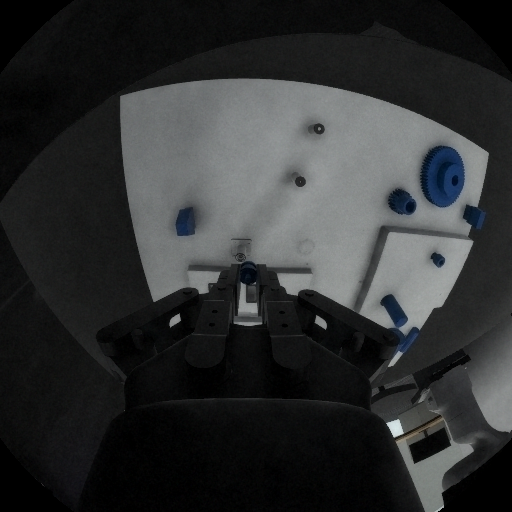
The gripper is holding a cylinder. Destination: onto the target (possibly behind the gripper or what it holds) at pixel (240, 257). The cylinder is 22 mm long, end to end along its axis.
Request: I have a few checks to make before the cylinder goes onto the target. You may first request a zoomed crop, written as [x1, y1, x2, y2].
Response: [190, 240, 290, 340]
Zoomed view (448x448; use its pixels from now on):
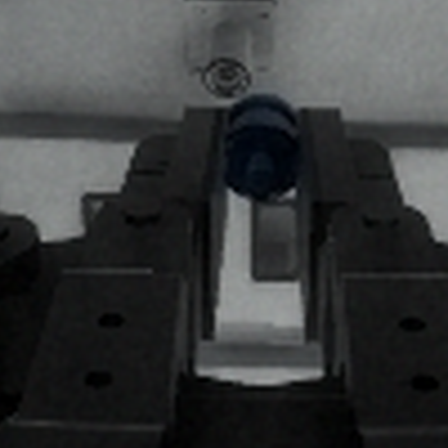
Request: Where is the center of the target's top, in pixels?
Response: (226, 80)
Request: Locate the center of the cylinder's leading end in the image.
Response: (260, 132)
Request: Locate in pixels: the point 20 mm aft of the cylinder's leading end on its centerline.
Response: (260, 175)
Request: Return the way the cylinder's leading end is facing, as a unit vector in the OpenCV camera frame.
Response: [-0.03, -0.27, 0.96]
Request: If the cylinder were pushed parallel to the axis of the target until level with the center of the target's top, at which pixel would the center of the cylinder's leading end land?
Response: (262, 97)
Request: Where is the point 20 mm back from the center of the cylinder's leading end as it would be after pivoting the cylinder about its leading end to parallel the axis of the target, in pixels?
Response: (257, 203)
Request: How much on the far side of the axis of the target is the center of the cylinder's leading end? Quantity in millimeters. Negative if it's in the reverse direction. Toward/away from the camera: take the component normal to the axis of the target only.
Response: +3.0
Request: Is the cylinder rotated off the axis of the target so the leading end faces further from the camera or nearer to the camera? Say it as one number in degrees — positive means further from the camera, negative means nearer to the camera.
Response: +14.6
